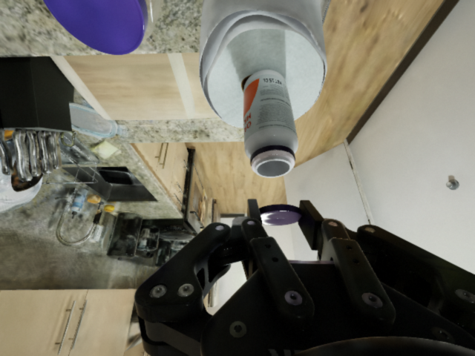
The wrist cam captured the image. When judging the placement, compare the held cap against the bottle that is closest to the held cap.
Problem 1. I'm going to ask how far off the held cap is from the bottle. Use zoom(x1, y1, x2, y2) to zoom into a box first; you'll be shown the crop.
zoom(220, 140, 320, 240)
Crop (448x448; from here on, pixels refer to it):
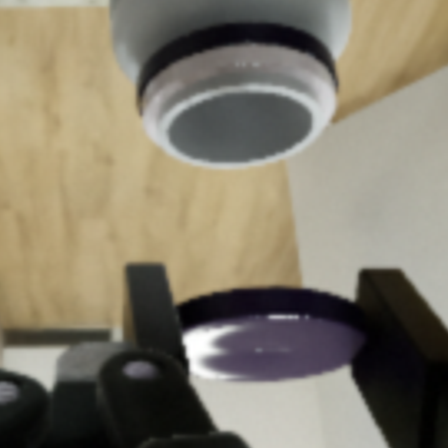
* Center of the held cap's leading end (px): (259, 326)
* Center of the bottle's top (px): (239, 130)
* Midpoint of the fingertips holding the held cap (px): (259, 310)
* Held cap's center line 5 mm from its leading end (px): (261, 352)
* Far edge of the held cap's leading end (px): (262, 358)
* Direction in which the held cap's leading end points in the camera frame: [0.02, -0.87, 0.50]
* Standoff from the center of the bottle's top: 37 mm
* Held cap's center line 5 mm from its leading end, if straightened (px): (262, 352)
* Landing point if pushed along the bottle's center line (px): (240, 151)
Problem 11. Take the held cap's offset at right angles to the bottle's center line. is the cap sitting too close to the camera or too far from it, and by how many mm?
too far from the camera, 8 mm
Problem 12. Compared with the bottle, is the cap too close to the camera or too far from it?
Too far
